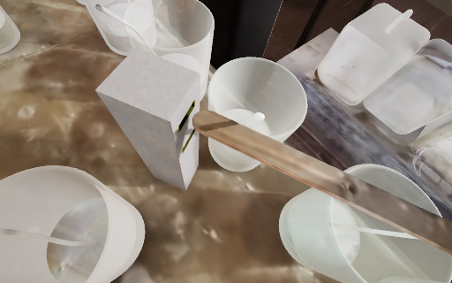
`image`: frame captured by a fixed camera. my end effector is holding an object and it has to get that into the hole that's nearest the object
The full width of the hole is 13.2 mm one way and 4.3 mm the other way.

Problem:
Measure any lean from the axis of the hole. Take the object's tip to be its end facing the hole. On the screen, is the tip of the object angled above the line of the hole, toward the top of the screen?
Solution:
Yes

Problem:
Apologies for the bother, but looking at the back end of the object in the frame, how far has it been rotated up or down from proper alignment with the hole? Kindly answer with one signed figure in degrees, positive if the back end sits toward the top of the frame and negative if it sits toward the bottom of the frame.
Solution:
-2.8°

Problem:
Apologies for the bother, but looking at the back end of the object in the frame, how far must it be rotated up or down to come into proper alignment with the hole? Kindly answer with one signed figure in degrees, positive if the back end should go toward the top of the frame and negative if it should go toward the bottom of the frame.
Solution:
+2.8°

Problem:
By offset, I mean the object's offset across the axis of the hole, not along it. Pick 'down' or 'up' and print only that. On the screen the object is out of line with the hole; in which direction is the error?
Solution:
up

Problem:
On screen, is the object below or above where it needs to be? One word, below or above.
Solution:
above

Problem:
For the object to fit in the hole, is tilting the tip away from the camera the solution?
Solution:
No

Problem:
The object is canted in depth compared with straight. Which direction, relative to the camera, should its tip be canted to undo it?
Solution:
Toward the camera

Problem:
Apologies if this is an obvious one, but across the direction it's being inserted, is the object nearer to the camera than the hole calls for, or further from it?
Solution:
nearer

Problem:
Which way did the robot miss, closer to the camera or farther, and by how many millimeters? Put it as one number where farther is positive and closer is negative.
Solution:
-2 mm

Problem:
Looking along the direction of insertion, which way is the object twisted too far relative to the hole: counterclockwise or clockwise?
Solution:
clockwise

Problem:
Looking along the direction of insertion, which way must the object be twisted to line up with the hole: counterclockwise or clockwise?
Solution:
counterclockwise
